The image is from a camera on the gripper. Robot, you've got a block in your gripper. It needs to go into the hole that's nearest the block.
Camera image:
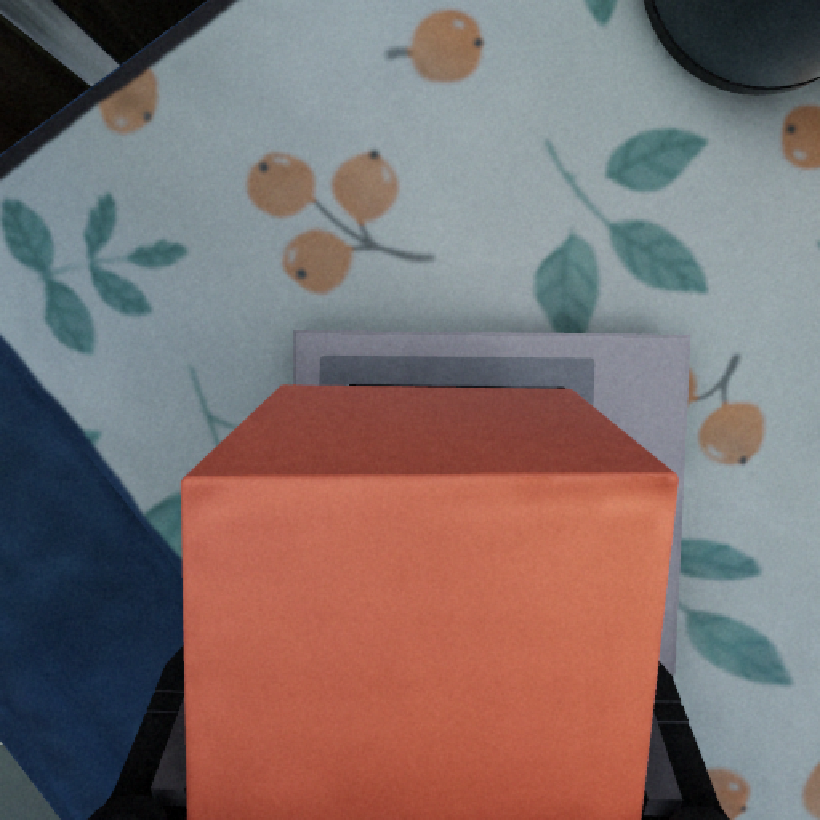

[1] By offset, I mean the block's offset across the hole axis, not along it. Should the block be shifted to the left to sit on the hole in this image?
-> No
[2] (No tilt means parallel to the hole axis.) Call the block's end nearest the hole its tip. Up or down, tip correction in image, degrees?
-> Down 7°
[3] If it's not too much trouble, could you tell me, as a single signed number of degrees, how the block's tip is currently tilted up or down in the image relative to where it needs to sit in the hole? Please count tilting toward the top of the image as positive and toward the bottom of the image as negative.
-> +7°
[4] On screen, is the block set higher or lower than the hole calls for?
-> higher
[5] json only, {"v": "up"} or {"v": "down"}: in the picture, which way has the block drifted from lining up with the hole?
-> {"v": "up"}
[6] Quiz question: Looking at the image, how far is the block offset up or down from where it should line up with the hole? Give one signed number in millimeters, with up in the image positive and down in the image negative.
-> +5.2 mm
